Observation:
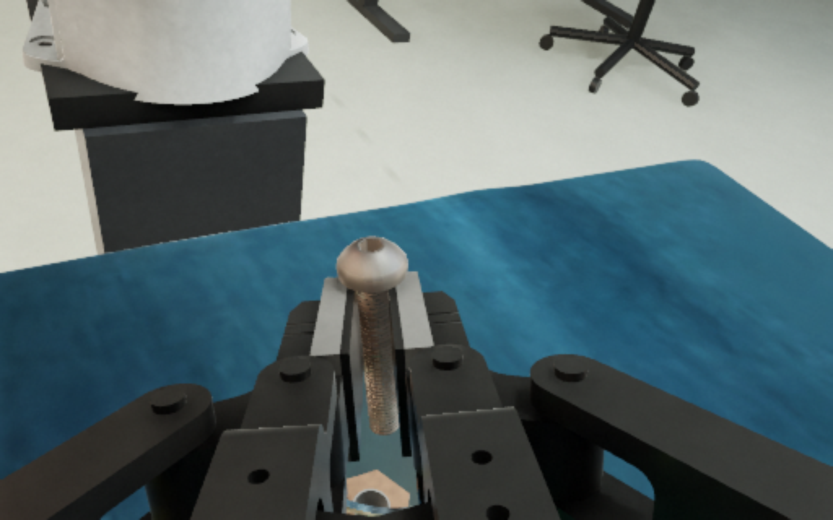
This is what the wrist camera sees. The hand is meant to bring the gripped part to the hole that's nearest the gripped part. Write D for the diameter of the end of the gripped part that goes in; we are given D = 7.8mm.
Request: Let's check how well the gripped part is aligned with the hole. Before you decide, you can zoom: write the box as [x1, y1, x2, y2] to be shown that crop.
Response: [280, 240, 560, 520]
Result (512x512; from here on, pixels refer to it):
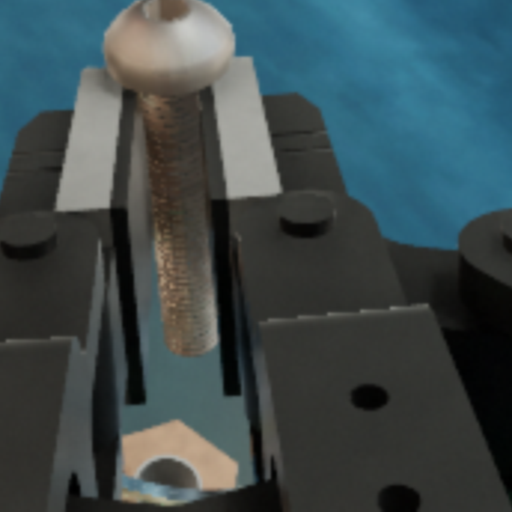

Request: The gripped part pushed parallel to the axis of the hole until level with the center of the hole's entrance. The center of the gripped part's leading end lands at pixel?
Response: (166, 457)

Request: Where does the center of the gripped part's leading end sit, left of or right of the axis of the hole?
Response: Left

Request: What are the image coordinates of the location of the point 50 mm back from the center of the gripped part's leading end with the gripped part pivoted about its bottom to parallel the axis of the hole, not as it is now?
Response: (252, 68)

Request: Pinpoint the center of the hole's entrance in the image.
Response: (167, 486)

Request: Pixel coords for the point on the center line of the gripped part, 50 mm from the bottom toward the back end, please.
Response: (168, 41)

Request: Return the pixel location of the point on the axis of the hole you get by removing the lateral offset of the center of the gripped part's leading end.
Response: (194, 369)

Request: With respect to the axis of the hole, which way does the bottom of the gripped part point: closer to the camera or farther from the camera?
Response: Closer

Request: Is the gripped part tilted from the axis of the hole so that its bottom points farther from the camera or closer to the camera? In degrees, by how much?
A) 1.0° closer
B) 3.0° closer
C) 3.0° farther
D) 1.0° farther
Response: B

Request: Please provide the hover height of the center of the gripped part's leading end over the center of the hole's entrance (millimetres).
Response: 29.7 mm

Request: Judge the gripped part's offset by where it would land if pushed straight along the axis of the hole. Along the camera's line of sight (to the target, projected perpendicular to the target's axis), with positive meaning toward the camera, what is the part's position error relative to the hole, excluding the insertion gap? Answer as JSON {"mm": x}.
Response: {"mm": -4.6}

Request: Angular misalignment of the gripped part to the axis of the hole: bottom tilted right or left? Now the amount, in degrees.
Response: Right, 11.4°

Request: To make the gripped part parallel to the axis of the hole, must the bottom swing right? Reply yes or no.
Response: No

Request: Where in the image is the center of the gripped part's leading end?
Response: (192, 339)

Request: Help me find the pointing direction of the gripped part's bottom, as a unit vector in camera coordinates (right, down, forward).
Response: [0.03, 0.82, 0.58]
